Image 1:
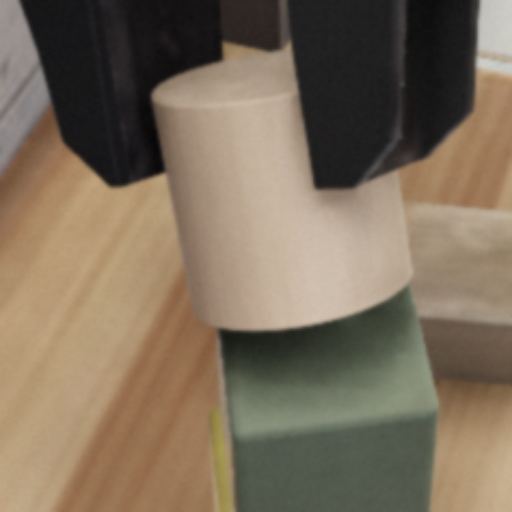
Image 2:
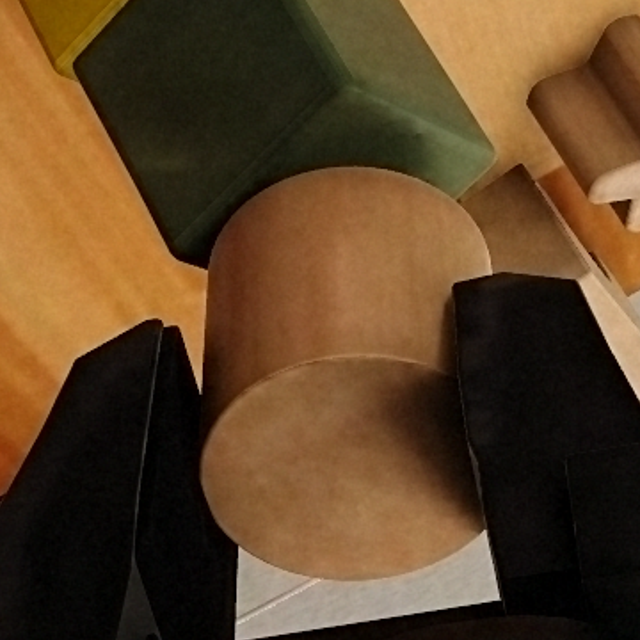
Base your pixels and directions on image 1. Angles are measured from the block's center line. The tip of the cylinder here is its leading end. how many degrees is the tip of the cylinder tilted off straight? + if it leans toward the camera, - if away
+27.4°
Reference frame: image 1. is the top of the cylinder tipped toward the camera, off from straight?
no
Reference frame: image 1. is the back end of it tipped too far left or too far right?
left
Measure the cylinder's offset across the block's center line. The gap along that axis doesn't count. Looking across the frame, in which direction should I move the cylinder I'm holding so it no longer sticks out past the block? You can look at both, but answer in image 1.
To the right.
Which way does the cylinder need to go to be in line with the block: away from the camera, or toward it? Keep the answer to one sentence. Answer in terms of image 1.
It needs to go toward the camera.
